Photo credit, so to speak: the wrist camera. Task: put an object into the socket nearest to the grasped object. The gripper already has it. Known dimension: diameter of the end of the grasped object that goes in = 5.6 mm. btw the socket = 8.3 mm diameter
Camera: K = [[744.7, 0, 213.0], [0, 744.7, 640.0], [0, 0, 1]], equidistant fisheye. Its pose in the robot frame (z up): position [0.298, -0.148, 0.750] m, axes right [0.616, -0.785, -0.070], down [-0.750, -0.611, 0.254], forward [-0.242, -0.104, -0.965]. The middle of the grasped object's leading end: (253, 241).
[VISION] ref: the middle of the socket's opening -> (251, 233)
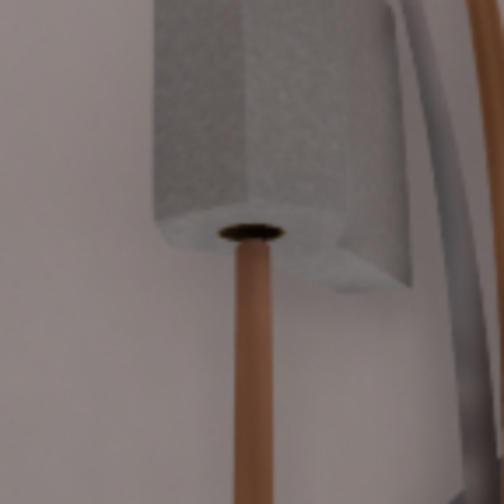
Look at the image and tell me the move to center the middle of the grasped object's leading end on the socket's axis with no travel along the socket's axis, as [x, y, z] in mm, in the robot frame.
[-0.2, 0.2, -1.6]
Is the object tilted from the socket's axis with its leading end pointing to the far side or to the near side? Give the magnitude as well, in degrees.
Near side, 2°
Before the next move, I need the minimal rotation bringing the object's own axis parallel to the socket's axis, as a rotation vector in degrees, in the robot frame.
[-1, 1, 1]
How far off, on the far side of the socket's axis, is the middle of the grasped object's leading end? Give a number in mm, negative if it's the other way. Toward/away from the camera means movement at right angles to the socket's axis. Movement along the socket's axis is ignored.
-1.6
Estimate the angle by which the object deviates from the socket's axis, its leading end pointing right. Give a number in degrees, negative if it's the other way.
+1
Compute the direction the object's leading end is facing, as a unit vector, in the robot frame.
[0.79, 0.62, 0.03]
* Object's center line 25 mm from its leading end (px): (253, 423)
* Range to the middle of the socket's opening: 10.5 cm
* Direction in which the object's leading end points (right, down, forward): [0.00, -0.96, -0.29]
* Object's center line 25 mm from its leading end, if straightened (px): (256, 423)
